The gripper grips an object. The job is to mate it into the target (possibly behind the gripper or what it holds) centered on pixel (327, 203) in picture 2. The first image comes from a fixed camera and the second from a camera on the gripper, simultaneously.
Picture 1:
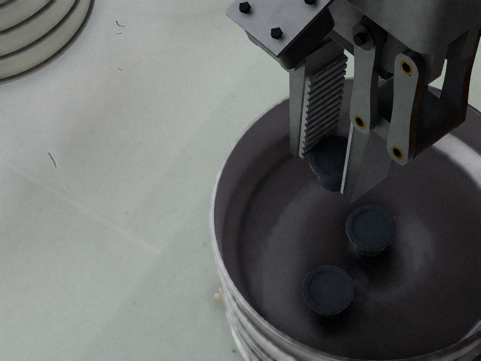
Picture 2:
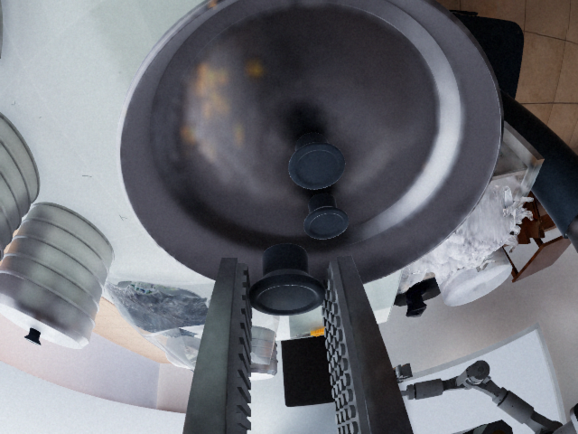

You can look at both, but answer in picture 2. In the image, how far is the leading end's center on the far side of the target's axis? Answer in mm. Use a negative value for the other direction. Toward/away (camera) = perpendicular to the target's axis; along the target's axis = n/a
5.0
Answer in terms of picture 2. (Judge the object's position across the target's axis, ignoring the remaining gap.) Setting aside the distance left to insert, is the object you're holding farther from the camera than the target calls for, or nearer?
Farther
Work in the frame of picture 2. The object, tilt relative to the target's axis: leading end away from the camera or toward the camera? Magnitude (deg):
away, 3°
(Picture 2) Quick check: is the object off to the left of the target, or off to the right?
It's off to the left.
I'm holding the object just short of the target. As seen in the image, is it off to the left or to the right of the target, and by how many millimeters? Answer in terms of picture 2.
To the left, 18.0 mm
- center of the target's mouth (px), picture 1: [372, 208]
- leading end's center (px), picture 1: [335, 177]
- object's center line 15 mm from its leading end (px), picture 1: [336, 159]
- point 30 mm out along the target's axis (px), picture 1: [375, 176]
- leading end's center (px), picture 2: [284, 257]
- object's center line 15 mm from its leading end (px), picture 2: [287, 295]
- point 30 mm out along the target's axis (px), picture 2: [342, 273]
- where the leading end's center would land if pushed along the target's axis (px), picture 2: [282, 219]
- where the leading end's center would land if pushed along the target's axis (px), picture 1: [335, 197]
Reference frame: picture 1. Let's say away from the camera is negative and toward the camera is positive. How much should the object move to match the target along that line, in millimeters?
+5.4 mm
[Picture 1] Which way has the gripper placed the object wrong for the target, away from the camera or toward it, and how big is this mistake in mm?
Away from the camera, 5.4 mm.
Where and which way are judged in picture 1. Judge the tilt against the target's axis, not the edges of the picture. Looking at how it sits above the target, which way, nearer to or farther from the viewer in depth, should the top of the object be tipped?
Toward the viewer
